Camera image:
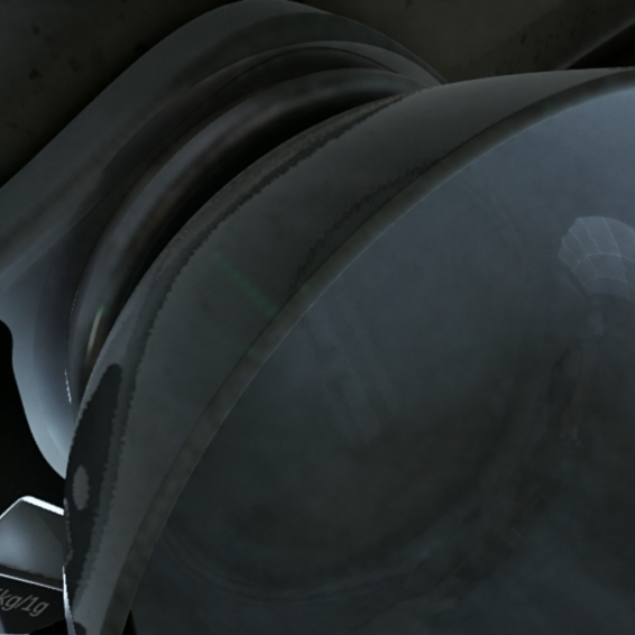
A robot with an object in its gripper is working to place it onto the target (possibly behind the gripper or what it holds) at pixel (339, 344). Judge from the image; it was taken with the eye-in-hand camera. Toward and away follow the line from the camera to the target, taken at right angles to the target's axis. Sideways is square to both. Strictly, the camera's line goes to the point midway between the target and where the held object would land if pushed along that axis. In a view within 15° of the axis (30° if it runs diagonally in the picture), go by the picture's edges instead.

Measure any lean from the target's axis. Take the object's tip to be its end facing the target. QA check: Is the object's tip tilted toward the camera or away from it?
The tip is tilted 10° away from the camera.

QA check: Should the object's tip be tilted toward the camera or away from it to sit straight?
The tip should be tilted 10° toward the camera.

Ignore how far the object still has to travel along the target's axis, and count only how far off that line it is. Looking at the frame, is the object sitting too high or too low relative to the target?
Too low

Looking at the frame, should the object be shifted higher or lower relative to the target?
Higher

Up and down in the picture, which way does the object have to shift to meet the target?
Up

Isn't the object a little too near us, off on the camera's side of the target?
No

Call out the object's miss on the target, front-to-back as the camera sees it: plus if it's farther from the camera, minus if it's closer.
+6.2 mm
